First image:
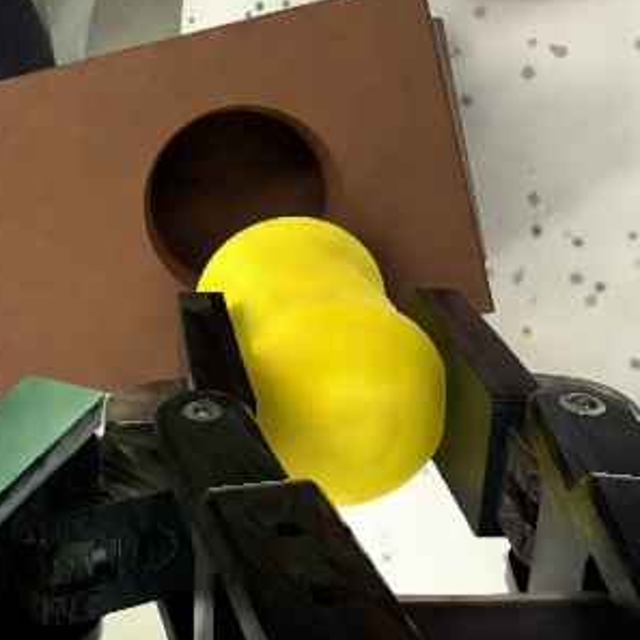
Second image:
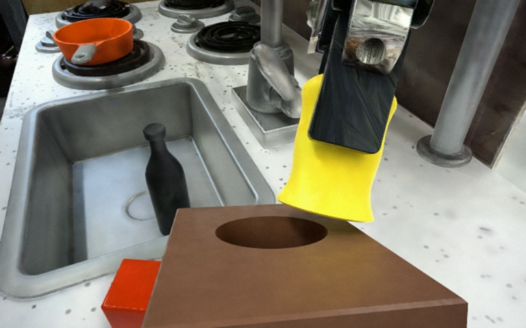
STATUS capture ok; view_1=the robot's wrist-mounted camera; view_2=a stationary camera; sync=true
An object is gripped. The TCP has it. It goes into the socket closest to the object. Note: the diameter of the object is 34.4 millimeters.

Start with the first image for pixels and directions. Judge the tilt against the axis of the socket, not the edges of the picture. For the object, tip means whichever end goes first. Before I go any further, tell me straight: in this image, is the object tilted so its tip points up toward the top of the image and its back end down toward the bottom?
Yes
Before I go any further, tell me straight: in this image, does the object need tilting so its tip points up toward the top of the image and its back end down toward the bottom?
No
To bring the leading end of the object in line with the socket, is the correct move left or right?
left
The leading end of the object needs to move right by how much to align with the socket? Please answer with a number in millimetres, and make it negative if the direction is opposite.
-8.1
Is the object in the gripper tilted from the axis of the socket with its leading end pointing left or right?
left
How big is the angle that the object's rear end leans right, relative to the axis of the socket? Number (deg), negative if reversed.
4.9
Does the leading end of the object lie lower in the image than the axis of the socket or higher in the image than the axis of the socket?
lower
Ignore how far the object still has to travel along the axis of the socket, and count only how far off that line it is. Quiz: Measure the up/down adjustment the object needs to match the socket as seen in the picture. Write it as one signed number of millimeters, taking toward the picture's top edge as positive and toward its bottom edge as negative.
+18.1 mm
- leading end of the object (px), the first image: (288, 306)
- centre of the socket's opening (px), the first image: (243, 205)
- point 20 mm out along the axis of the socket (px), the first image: (249, 212)
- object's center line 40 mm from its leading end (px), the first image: (336, 405)
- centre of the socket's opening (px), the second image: (271, 230)
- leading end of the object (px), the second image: (323, 209)
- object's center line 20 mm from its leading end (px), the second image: (335, 154)
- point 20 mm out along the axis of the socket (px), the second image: (270, 170)
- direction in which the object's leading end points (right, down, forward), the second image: [-0.21, 0.98, 0.03]
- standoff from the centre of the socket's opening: 5.2 mm
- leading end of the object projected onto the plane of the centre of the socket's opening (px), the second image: (323, 224)
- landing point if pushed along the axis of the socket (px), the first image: (286, 302)
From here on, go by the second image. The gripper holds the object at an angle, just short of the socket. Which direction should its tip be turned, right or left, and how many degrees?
Right, 12.0 degrees
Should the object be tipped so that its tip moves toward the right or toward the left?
Its tip should move toward the right.
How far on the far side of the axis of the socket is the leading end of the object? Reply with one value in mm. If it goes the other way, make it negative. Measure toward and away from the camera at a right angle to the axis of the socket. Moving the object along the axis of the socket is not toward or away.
8.5
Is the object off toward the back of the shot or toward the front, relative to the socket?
Toward the back
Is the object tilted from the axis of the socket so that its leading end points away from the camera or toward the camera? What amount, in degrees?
toward, 5.3°
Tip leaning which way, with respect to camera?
Toward the camera.
